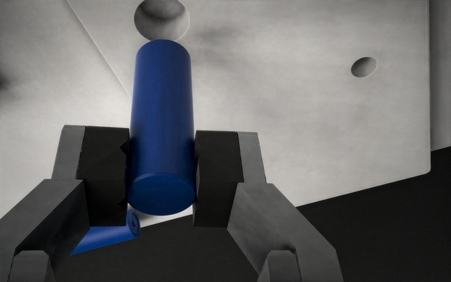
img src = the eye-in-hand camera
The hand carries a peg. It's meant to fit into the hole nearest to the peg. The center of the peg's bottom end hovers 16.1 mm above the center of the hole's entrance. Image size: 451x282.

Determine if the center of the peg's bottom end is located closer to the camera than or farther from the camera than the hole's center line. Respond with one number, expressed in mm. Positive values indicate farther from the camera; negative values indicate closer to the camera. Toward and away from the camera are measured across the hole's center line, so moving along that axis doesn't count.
3.3

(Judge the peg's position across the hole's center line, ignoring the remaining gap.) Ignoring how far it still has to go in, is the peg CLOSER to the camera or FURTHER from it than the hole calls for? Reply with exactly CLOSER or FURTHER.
FURTHER

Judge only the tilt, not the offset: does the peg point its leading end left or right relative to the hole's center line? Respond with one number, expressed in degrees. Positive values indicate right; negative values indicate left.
0

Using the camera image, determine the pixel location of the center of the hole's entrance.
(162, 20)

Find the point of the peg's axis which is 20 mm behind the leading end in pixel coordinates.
(162, 107)

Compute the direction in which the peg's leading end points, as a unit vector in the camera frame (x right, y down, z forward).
[-0.08, -0.73, 0.68]

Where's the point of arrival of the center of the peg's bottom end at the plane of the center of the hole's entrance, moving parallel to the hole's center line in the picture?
(163, 29)

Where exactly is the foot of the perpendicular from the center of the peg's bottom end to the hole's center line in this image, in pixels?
(161, 52)
